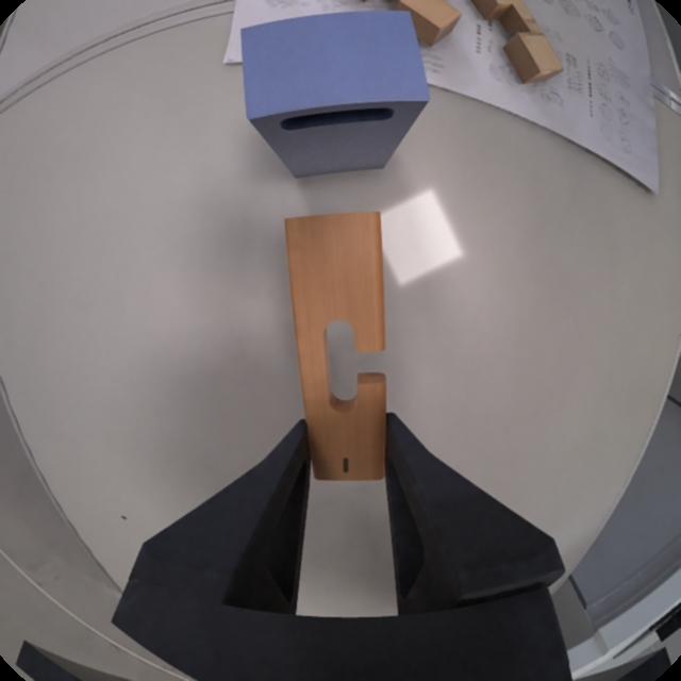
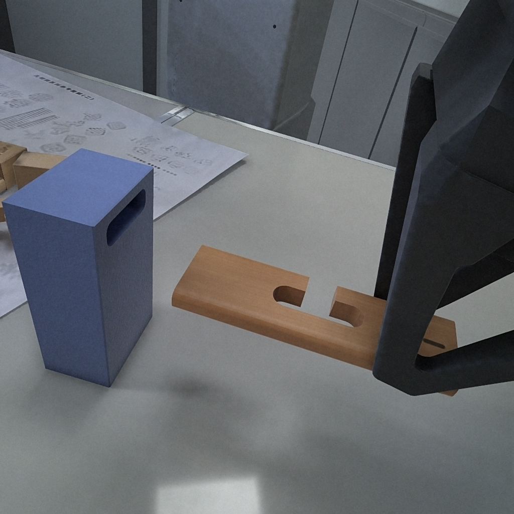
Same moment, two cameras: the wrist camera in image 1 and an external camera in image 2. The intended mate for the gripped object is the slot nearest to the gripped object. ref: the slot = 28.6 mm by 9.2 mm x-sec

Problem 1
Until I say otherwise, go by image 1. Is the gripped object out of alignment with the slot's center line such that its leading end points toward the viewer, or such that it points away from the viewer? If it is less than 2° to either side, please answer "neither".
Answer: neither
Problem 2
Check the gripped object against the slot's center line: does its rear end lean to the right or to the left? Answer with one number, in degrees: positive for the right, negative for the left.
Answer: -3.2
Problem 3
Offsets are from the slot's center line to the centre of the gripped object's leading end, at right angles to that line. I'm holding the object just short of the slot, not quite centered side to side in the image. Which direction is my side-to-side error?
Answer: Leftward.
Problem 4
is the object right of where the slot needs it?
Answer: no
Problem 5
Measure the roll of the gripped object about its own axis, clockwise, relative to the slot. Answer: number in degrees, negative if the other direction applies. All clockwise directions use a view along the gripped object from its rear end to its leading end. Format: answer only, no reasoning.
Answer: -4.5
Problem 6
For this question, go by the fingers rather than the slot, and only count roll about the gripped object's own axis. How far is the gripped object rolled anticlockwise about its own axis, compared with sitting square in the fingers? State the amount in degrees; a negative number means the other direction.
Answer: 2.9
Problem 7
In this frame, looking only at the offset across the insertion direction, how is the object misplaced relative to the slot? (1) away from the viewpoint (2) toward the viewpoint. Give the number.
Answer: 1
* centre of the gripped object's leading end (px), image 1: (332, 215)
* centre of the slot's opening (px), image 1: (337, 117)
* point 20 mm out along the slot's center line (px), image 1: (346, 191)
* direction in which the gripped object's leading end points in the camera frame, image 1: [-0.06, -0.95, -0.31]
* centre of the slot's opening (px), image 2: (127, 216)
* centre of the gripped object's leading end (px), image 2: (188, 273)
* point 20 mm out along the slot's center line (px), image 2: (183, 231)
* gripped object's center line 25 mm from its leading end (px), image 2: (256, 295)
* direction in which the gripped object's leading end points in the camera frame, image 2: [-0.95, -0.29, 0.11]
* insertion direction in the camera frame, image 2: [-0.96, -0.26, 0.07]
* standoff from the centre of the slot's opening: 24.5 mm
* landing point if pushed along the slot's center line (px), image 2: (123, 255)
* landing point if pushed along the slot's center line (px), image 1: (322, 136)
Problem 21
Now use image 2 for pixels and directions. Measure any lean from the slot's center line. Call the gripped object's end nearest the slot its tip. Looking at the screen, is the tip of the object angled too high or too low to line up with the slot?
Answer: Too high
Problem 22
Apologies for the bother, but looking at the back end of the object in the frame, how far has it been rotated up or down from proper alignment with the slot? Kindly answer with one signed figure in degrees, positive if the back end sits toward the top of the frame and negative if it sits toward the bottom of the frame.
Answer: -1.8°
